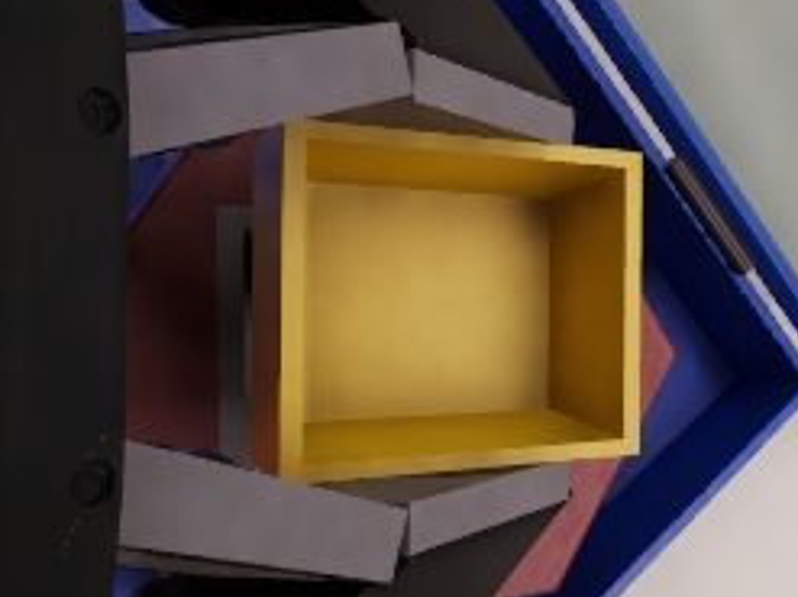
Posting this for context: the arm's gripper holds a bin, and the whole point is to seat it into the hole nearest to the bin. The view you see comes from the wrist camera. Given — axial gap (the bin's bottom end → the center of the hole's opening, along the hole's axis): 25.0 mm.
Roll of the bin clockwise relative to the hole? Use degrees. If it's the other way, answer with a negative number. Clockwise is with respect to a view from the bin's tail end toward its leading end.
1
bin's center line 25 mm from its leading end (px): [473, 302]
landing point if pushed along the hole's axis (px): [381, 303]
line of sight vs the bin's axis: 13°
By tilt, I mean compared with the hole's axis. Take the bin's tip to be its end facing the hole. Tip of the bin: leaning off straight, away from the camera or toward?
Away
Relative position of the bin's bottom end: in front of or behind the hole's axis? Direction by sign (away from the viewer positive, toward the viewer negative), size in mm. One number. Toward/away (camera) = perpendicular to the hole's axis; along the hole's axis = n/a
-5.3
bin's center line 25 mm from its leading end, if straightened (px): [485, 301]
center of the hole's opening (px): [408, 368]
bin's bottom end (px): [428, 302]
